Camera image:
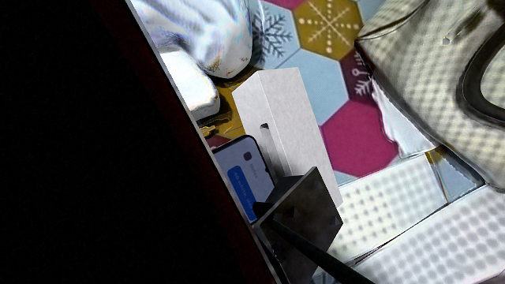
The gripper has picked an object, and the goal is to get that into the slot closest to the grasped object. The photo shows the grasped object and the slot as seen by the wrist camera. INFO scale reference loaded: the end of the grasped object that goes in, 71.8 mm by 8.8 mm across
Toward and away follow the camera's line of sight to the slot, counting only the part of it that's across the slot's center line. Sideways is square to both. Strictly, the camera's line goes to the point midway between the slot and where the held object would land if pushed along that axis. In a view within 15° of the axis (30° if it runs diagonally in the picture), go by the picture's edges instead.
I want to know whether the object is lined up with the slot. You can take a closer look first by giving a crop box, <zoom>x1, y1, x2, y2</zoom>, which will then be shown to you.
<zoom>180, 60, 360, 240</zoom>
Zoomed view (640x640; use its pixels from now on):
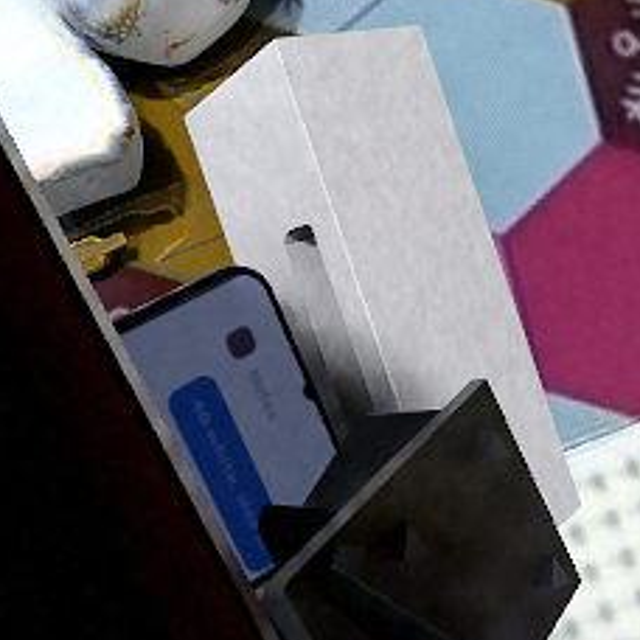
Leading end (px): (311, 385)
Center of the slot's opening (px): (345, 373)
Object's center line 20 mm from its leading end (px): (242, 425)
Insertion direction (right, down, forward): [0.77, -0.29, 0.56]
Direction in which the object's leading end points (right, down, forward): [0.84, -0.43, 0.34]
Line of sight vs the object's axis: 70 degrees
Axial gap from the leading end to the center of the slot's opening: 0.0063 m
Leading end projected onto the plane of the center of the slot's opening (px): (329, 375)
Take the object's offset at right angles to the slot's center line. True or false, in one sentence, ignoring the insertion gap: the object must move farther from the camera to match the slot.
False, it must not move farther from the camera.
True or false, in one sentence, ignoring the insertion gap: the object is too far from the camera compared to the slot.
True, it is too far from the camera.
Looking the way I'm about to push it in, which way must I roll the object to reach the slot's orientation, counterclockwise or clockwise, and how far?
Counterclockwise, 6°.
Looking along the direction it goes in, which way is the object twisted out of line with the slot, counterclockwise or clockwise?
It's twisted 6° clockwise out of line.
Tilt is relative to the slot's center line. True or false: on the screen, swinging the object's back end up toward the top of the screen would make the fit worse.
False
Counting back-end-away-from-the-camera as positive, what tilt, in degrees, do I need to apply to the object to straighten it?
-15 degrees
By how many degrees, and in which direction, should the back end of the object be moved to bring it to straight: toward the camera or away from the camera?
15°, toward the camera
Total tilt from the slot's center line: 16 degrees
